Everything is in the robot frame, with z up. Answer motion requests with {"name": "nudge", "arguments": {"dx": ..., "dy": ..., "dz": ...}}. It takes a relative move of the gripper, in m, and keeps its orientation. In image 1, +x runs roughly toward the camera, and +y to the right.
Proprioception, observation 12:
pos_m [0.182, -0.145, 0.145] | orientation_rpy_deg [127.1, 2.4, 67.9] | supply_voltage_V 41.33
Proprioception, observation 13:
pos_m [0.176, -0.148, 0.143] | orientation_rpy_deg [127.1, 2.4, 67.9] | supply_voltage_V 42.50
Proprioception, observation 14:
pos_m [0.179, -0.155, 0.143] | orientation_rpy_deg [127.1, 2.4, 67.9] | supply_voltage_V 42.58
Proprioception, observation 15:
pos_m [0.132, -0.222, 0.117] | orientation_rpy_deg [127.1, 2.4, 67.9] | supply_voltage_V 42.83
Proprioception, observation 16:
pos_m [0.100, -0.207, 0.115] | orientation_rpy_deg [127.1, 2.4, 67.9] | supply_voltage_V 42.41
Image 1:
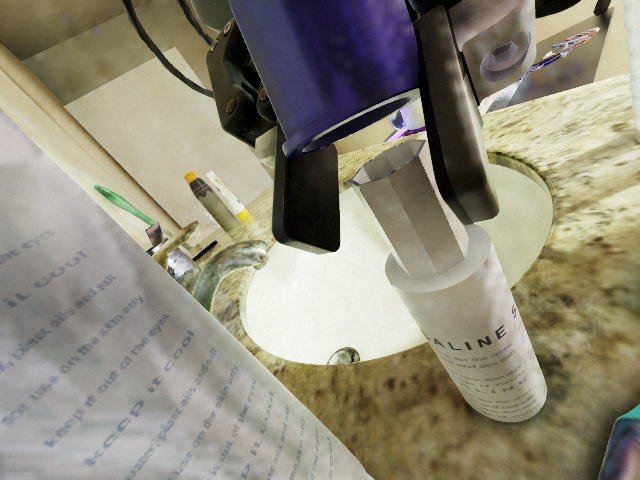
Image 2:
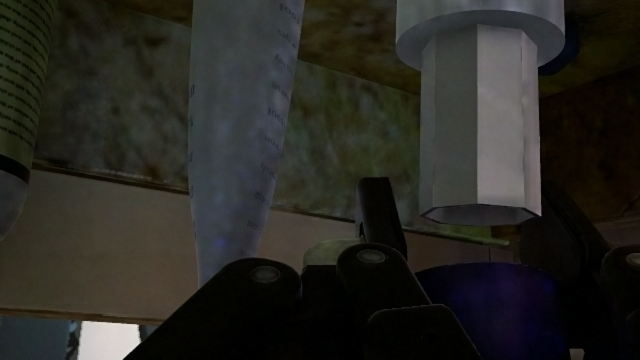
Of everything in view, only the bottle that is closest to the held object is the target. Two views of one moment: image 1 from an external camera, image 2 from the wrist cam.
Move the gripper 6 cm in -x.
{"name": "nudge", "arguments": {"dx": -0.060, "dy": 0.000, "dz": 0.000}}

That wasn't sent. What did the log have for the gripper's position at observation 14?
[0.179, -0.155, 0.143]

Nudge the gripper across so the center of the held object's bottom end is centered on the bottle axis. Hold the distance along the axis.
{"name": "nudge", "arguments": {"dx": -0.010, "dy": 0.003, "dz": 0.000}}
